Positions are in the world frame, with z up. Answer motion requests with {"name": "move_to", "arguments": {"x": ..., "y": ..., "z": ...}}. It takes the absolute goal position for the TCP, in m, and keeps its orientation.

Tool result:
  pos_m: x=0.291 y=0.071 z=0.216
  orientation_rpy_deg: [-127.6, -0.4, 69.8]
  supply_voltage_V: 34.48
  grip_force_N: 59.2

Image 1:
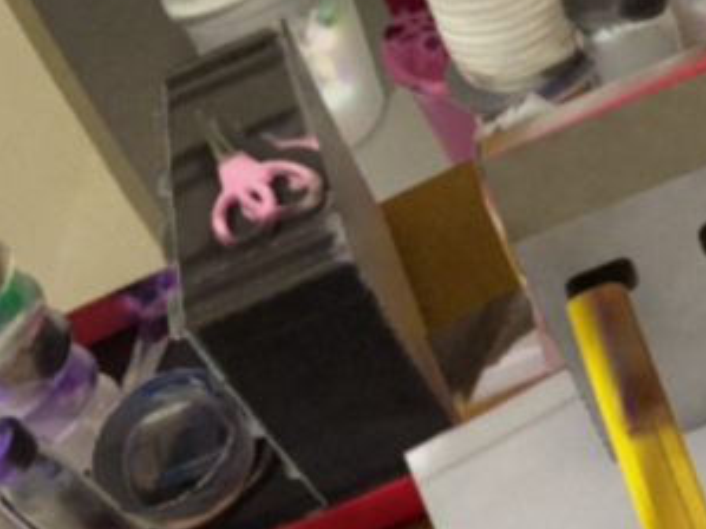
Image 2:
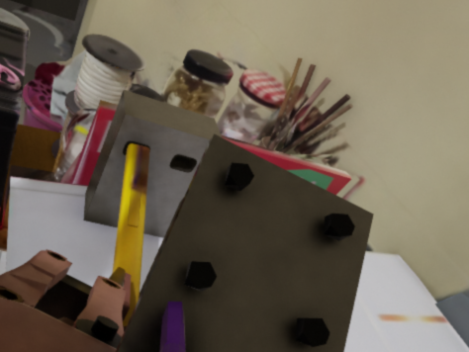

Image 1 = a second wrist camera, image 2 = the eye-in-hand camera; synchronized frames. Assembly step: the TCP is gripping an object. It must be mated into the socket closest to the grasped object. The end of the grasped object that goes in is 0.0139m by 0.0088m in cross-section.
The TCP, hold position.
{"name": "move_to", "arguments": {"x": 0.291, "y": 0.071, "z": 0.216}}
